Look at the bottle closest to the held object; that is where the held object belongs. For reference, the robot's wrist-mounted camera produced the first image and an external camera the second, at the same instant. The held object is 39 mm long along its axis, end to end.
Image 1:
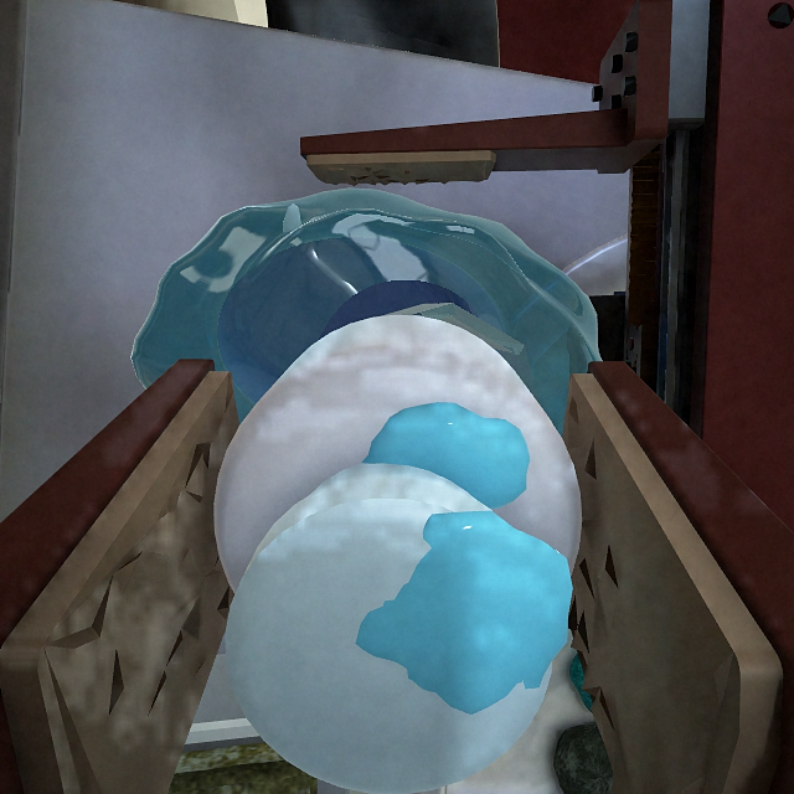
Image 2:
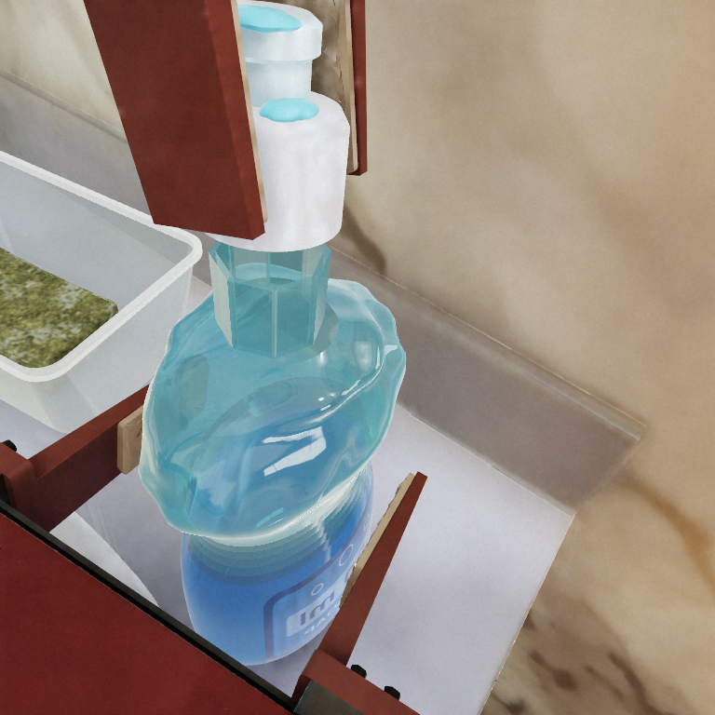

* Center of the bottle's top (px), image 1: [438, 413]
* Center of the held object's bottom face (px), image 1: [400, 454]
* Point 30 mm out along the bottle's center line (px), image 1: [513, 472]
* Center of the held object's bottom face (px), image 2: [269, 216]
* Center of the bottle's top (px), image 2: [271, 250]
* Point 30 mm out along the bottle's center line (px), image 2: [270, 111]
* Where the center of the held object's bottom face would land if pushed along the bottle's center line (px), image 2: [269, 232]
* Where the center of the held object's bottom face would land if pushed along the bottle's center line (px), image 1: [395, 447]
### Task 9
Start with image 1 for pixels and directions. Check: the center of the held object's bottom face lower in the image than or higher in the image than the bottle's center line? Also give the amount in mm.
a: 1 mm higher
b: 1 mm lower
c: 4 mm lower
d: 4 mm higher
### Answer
c
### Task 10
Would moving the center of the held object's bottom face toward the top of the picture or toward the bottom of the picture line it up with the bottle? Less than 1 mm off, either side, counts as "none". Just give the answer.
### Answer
Up
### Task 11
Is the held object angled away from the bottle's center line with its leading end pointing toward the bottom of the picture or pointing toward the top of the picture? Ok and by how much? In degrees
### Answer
Up, 5.0°
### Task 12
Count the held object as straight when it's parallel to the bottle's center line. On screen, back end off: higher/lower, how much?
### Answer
Lower, 5.0°
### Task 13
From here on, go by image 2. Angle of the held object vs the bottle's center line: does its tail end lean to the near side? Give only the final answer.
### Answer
No
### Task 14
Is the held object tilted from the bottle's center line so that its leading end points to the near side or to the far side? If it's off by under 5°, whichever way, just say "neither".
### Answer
Near side
